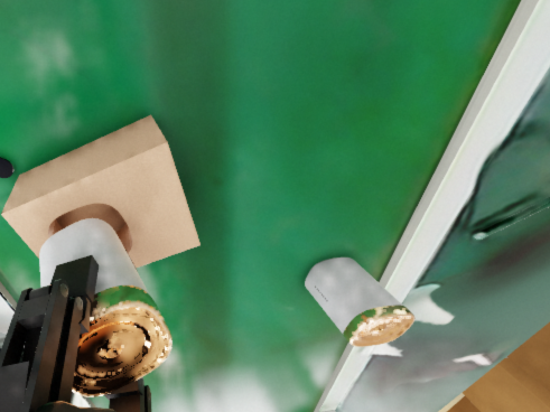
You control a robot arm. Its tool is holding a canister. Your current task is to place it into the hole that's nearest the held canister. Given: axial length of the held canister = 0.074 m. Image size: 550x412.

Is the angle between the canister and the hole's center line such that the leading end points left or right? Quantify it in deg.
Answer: 11° left
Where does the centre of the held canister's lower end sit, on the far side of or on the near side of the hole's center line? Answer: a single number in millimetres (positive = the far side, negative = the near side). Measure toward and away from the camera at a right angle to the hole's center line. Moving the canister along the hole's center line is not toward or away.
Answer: 1
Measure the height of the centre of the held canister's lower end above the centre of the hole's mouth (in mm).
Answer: 15
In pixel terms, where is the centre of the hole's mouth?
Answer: [91, 239]
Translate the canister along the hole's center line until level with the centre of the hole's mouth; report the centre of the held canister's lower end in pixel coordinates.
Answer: [84, 240]
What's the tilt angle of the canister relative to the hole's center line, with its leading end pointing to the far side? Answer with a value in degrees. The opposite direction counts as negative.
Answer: 9
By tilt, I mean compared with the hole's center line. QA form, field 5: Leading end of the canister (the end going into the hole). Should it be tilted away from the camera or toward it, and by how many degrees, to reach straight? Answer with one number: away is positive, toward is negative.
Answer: -9°
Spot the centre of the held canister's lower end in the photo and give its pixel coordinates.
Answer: [84, 255]
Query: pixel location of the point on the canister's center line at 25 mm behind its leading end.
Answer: [91, 280]
